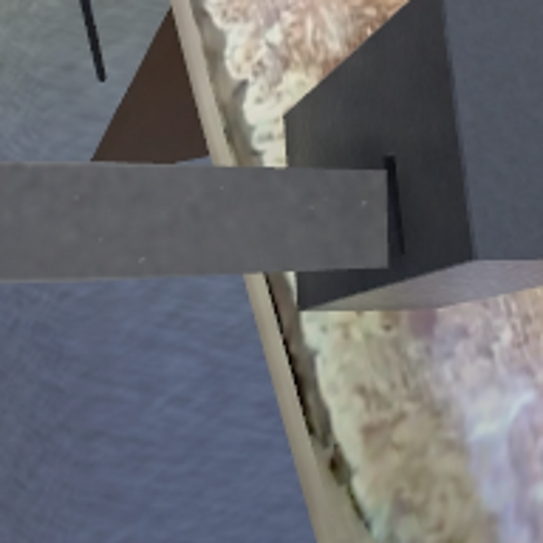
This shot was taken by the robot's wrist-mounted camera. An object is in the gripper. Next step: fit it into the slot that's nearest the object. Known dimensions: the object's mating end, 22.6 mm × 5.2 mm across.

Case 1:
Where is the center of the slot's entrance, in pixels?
(393, 203)
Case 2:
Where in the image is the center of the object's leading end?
(382, 218)
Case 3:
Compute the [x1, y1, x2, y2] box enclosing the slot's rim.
[382, 149, 405, 258]
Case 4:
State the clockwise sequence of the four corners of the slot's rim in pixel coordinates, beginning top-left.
(382, 156), (393, 149), (405, 253), (393, 258)
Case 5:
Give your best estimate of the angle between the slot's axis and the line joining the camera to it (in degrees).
65.4 degrees
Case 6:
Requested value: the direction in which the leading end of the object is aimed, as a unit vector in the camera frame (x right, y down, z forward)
[0.98, 0.01, 0.21]
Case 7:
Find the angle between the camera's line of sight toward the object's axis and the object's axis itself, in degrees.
66.4 degrees
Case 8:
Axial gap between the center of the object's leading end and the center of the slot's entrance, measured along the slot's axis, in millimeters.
3.1 mm
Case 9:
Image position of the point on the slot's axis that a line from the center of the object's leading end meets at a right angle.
(381, 203)
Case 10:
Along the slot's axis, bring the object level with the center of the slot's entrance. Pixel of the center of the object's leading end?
(395, 218)
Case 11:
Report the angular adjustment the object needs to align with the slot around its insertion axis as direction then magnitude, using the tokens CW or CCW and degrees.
CCW 11.6
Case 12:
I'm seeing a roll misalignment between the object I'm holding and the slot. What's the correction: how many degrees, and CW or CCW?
11.6° CCW
